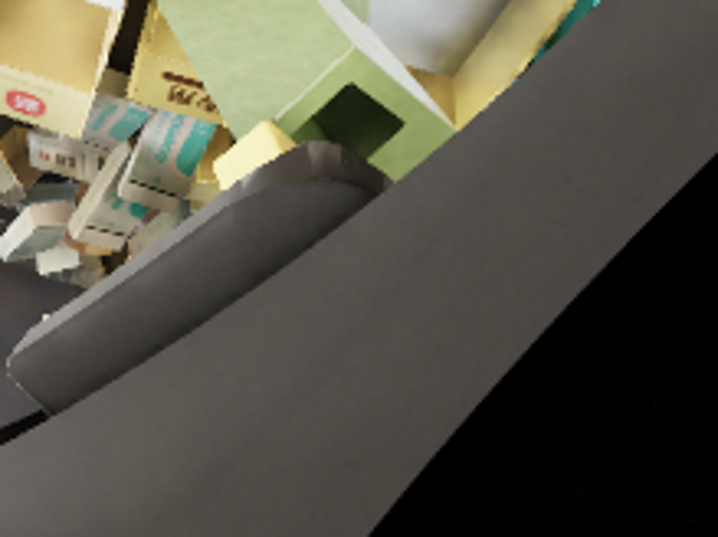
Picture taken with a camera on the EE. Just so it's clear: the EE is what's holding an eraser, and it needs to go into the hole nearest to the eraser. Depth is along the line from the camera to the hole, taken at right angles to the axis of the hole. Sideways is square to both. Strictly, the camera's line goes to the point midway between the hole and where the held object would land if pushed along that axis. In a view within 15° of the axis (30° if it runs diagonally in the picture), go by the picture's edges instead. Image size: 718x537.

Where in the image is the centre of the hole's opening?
(351, 131)
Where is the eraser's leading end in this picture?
(277, 171)
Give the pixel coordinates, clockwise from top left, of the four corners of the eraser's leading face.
(209, 162), (264, 115), (339, 178), (288, 220)
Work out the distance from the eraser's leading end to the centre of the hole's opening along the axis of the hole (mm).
3.2 mm
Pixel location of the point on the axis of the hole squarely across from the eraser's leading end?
(358, 141)
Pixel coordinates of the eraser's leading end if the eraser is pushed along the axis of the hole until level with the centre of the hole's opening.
(270, 160)
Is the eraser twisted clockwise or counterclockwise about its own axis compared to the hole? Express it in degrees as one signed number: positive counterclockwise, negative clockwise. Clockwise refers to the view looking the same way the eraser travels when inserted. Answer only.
-3
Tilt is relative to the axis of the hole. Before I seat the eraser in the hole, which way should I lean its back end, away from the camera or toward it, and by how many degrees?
Away from the camera, by 15 degrees.
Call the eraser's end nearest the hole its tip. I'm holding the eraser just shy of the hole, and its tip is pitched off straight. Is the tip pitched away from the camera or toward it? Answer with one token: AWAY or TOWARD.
AWAY
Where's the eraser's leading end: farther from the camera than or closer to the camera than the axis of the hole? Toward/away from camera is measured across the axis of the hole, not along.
Closer
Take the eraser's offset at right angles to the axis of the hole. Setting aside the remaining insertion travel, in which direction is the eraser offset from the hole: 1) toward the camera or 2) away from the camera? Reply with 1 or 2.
1
